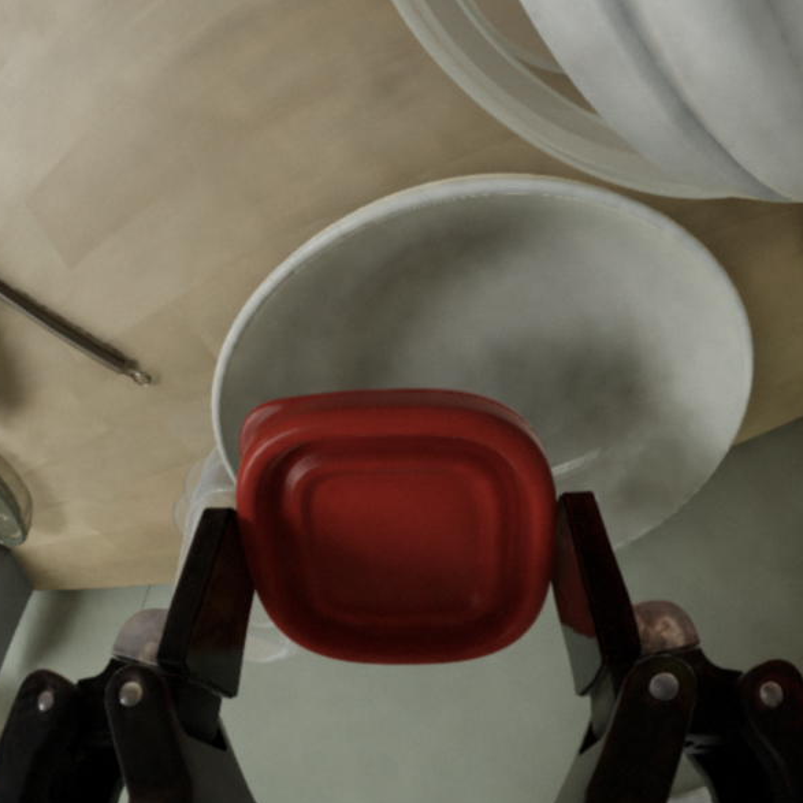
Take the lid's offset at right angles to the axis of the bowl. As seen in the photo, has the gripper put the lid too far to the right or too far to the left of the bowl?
It has put it too far to the left.

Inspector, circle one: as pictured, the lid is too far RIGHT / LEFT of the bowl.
Left

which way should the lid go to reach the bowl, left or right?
right

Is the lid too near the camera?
Yes

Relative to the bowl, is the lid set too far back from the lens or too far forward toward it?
Too far forward toward the lens, 4.1 mm.

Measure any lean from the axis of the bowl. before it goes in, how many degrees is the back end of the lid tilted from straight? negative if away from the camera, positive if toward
+26°

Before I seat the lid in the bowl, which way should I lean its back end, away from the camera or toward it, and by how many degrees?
Away from the camera, by 26 degrees.
